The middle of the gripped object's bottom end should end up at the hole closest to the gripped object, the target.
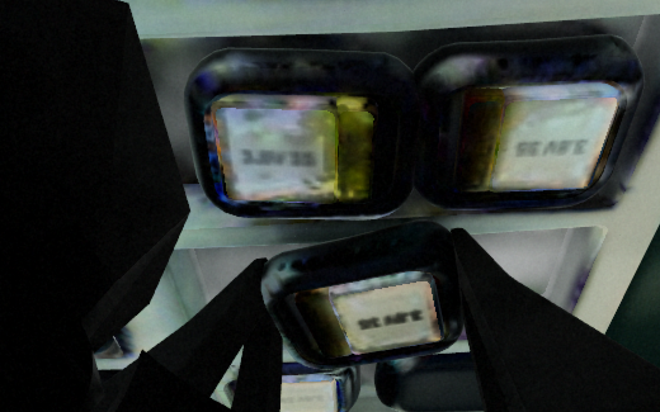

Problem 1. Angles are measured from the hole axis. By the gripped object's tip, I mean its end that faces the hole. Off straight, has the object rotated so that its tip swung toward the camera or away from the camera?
Away from the camera

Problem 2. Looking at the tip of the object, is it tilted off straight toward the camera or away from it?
Away
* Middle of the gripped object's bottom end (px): [364, 281]

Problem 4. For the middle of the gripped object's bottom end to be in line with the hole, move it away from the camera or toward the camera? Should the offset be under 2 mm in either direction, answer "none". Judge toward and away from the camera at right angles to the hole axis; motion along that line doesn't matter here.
Away

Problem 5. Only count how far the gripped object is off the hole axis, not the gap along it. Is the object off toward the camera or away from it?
toward
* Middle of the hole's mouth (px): [383, 297]
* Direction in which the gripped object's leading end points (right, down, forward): [-0.05, -0.71, 0.71]
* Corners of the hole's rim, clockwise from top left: [153, 250], [606, 226], [564, 334], [202, 355]
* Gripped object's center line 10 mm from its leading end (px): [365, 310]

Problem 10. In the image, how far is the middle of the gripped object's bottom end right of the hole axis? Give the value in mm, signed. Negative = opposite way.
-5.2

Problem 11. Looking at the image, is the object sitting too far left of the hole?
Yes
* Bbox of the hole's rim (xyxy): [153, 226, 606, 355]
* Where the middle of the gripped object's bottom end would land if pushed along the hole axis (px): [363, 264]
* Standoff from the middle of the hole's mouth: 5.9 mm
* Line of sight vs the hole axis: 51.7 deg
